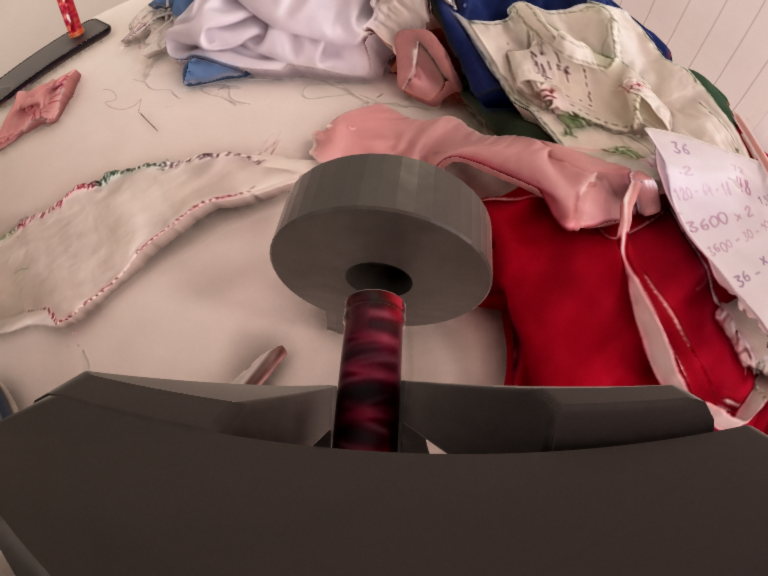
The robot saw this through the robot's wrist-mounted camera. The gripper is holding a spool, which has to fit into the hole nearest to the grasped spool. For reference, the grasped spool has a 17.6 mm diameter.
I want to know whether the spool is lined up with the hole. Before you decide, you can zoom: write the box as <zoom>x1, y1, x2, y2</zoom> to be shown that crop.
<zoom>220, 180, 510, 470</zoom>
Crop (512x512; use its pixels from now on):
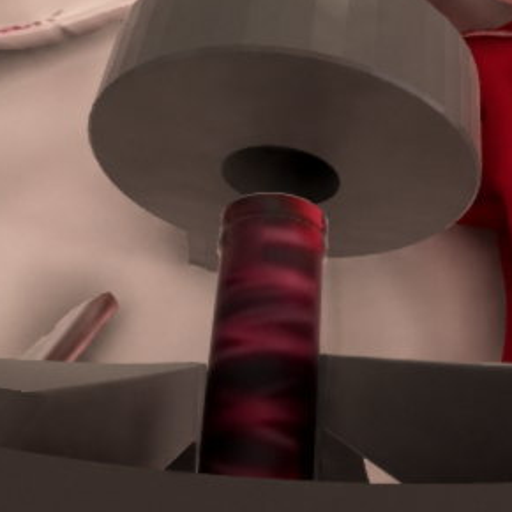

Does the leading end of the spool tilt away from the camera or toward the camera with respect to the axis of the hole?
away

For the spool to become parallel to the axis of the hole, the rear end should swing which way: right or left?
left

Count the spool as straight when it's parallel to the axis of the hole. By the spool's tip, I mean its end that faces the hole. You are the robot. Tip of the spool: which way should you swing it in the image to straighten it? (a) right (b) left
a

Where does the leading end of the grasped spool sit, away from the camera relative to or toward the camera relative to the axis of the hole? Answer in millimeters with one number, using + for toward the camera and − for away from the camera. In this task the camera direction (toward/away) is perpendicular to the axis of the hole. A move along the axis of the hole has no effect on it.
2

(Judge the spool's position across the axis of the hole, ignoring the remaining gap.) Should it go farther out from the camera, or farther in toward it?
Farther out from the camera, 2 mm.
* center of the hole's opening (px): [280, 178]
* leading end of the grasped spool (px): [274, 216]
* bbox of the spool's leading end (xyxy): [221, 188, 328, 240]
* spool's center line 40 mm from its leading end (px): [257, 461]
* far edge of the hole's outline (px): [276, 205]
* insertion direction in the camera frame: [0.13, -0.87, 0.48]
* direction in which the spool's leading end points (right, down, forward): [0.06, -0.86, 0.51]
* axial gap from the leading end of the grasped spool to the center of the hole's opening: 8 mm
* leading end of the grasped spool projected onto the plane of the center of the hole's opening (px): [281, 173]
